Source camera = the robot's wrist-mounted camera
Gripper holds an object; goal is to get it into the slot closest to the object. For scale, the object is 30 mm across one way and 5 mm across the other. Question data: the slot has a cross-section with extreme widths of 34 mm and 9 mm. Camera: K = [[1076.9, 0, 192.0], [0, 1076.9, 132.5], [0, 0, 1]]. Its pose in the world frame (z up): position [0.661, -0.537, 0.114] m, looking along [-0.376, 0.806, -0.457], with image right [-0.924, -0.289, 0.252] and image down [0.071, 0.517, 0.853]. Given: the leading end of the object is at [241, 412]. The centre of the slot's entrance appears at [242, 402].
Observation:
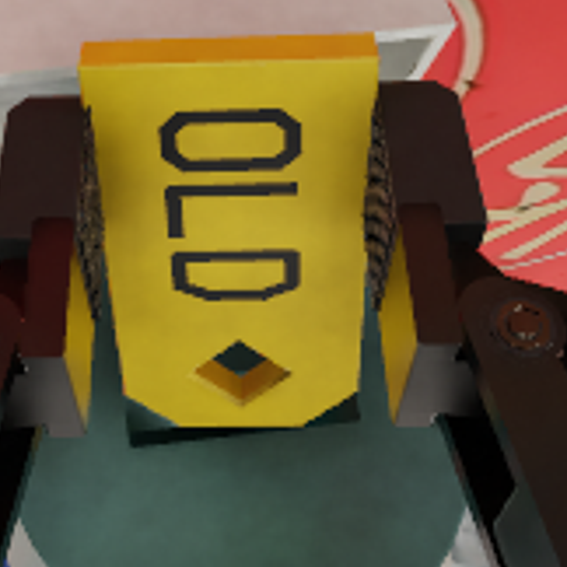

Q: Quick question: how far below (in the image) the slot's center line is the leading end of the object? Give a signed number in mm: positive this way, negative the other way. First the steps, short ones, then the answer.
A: Leading end at [241, 412], slot at [242, 402]
Gap along the axis ≈ 8.6 mm
Pushed straight in, it lands at [229, 429]
Its miss has a component of 26.9 px toward the bottom of the picture
Scale that way ≈ 6.98 px/mm
Offset = 26.9 / 6.98 = 3.9 mm
Final answer: 3.9

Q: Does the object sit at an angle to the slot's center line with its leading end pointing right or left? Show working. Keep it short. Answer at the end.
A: Leading end at [241, 412]
50 mm back along its center line: [230, 119]
If it were straight, that would be at [345, 263]
The difference has a component of 98.0 px left
At about 9.73 px/mm, that's 98.0 / 9.73 = 10.1 mm
Its tail end leans asin(10.1 / 50) = 12° that way, so its leading end points right
Final answer: Right

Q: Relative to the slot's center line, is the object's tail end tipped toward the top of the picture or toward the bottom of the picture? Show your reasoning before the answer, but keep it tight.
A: Leading end at [241, 412]
50 mm back along its center line: [230, 119]
If it were straight, that would be at [345, 263]
The difference has a component of 156.3 px toward the top of the picture
At about 8.83 px/mm, that's 156.3 / 8.83 = 17.7 mm
Its tail end leans asin(17.7 / 50) = 21° that way, so its leading end points toward the bottom of the picture
Final answer: Up

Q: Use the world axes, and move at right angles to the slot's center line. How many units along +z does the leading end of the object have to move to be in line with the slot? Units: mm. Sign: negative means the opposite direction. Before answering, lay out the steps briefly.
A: Move right ≈ 2.0 mm, along [-0.96, -0.13, 0.25]
Move toward the bottom of the picture ≈ -3.8 mm, along [0.25, 0.03, 0.97]
z: 2.0 × 0.25 + -3.8 × 0.97 = -3.2 mm
Final answer: -3.2

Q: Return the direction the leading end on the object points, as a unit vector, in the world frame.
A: [-0.23, 0.89, 0.39]

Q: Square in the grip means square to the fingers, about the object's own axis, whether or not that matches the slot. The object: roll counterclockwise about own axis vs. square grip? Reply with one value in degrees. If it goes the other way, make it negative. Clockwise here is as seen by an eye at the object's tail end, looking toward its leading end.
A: -1

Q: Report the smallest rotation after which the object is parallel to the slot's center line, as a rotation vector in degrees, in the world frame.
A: [-23, -3, -6]

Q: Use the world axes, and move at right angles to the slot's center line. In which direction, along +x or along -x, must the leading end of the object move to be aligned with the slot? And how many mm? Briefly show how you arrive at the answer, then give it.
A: Move right ≈ 2.0 mm, along [-0.96, -0.13, 0.25]
Move toward the bottom of the picture ≈ -3.8 mm, along [0.25, 0.03, 0.97]
x: 2.0 × -0.96 + -3.8 × 0.25 = -2.9 mm
Final answer: 2.9 mm -x

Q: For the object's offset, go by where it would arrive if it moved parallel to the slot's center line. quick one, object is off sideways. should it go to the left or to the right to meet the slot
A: to the right

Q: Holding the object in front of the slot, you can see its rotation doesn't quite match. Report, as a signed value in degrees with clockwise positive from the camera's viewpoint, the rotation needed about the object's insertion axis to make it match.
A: -12 degrees
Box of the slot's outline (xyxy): [121, 360, 361, 448]
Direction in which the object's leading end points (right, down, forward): [0.05, 0.78, 0.62]
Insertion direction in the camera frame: [-0.16, 0.50, 0.85]
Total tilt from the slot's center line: 24 degrees
